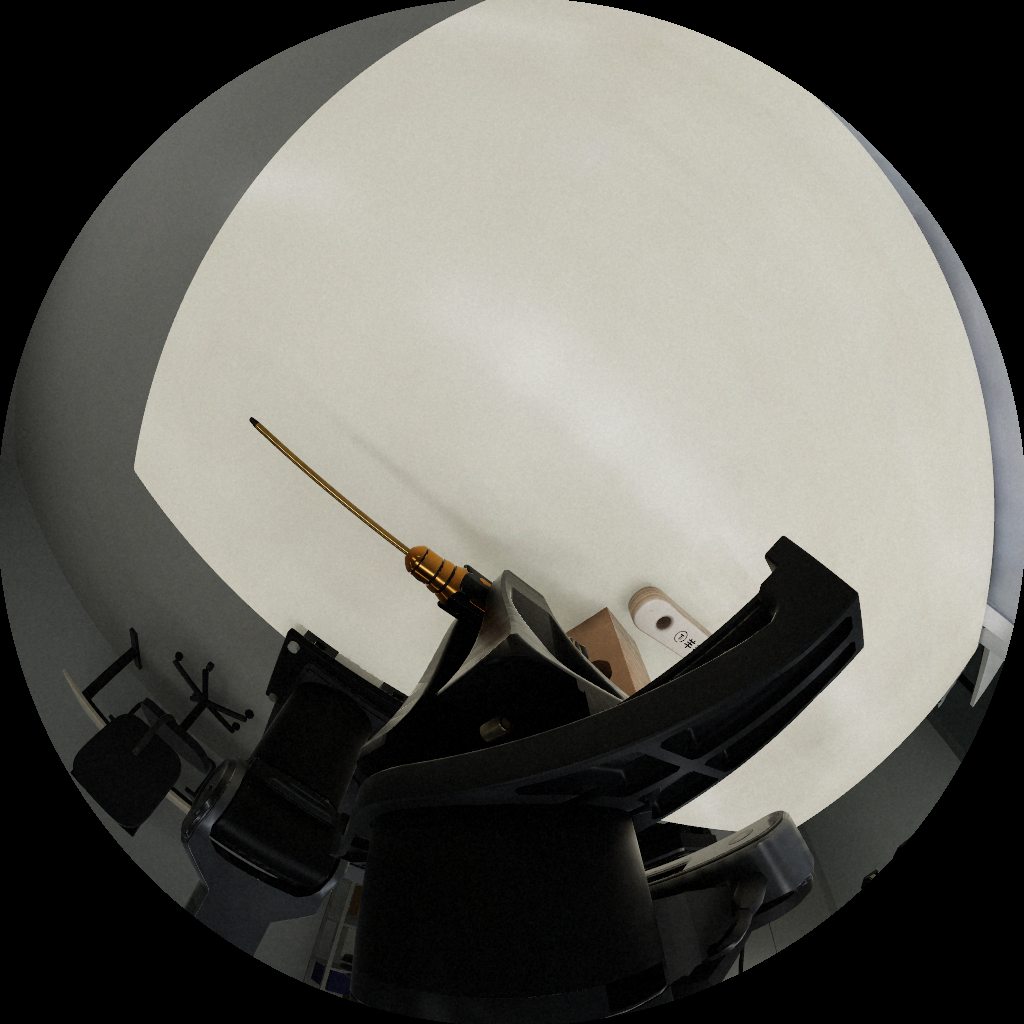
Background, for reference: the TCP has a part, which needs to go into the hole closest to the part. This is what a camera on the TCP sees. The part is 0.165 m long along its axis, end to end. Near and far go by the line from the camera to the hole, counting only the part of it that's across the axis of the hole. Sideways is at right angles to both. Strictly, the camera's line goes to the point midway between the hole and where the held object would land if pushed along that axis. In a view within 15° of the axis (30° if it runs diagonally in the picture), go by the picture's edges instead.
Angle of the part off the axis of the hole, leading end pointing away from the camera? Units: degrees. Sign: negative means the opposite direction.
+1.2
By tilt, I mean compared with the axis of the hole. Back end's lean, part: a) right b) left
b
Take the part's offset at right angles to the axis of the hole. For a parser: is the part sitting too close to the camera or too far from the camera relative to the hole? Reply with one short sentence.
It is too close to the camera.
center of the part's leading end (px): x=572, y=664
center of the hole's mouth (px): x=592, y=678
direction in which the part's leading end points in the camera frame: [0.74, 0.62, 0.26]
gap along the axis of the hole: 28.6 mm
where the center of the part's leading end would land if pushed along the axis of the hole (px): x=605, y=696
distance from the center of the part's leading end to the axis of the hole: 16.9 mm
